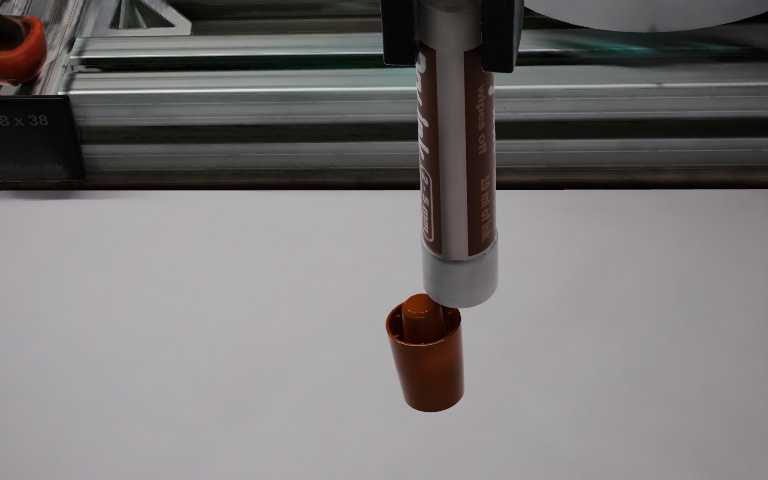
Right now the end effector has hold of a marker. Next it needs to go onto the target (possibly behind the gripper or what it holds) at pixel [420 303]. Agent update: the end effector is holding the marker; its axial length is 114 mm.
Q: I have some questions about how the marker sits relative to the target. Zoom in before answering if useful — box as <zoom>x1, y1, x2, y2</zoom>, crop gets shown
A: <zoom>380, 140, 570, 330</zoom>
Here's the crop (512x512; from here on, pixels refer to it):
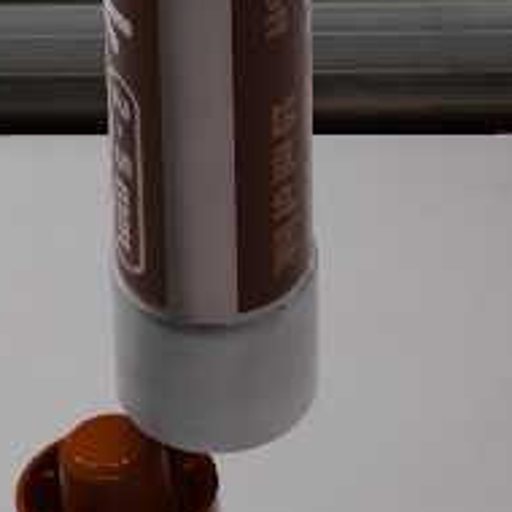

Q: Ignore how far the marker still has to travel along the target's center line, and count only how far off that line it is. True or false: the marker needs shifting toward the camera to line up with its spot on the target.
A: True

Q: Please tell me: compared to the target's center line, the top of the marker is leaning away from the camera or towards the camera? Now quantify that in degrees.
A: 8° towards

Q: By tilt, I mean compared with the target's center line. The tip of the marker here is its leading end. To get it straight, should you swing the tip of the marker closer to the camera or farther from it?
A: closer

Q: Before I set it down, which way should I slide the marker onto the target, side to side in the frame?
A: Left

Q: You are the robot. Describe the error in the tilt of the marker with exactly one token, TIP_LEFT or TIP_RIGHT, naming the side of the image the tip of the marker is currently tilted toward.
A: TIP_LEFT

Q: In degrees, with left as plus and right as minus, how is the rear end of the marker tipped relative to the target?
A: -4°

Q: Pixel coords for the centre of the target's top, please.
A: (109, 439)

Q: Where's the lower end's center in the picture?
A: (216, 380)

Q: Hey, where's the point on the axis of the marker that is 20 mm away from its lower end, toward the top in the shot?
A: (212, 220)

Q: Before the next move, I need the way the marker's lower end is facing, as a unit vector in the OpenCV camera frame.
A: [0.03, 0.69, 0.72]

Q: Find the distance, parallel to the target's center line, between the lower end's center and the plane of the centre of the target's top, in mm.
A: 3 mm

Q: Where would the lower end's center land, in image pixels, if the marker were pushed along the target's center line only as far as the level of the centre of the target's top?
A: (220, 409)

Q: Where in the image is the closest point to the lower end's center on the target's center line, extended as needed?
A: (105, 410)

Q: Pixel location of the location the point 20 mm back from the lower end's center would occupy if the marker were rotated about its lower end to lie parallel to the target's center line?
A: (193, 201)
